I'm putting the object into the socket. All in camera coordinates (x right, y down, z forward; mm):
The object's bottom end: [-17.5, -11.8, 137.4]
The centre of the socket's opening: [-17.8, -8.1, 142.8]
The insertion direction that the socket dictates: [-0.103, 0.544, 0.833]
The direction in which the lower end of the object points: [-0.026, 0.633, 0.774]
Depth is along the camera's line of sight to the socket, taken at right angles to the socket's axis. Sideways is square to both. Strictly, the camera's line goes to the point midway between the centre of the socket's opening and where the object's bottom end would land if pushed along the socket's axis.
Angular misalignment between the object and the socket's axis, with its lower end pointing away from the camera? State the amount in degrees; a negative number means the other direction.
-6.5
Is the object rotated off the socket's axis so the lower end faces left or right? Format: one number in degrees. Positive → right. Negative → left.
4.0
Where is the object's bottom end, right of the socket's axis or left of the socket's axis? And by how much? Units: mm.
0 mm
